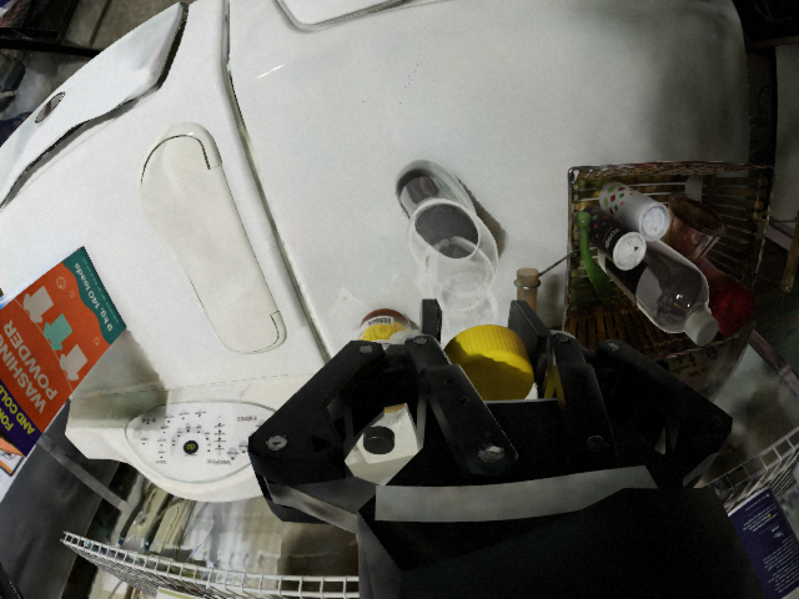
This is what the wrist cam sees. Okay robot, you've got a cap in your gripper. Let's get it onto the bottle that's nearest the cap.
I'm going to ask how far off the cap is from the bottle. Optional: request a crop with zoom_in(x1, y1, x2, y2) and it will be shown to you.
zoom_in(390, 210, 590, 410)
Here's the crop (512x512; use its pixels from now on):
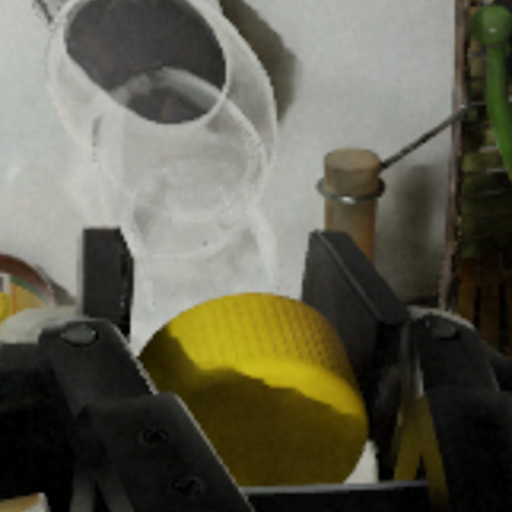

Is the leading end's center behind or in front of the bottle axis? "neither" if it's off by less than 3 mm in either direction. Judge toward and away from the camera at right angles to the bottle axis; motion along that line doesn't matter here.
in front

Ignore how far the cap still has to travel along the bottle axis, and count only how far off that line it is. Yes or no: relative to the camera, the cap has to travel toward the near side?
No

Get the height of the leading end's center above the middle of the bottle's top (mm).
42 mm

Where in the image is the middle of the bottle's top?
x=212, y=277

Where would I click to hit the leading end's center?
x=238, y=382

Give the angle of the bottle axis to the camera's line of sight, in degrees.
36°

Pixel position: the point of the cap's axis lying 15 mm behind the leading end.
x=255, y=449

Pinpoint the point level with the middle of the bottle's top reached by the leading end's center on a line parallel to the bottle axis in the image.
x=197, y=240

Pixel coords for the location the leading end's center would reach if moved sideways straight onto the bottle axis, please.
x=253, y=423
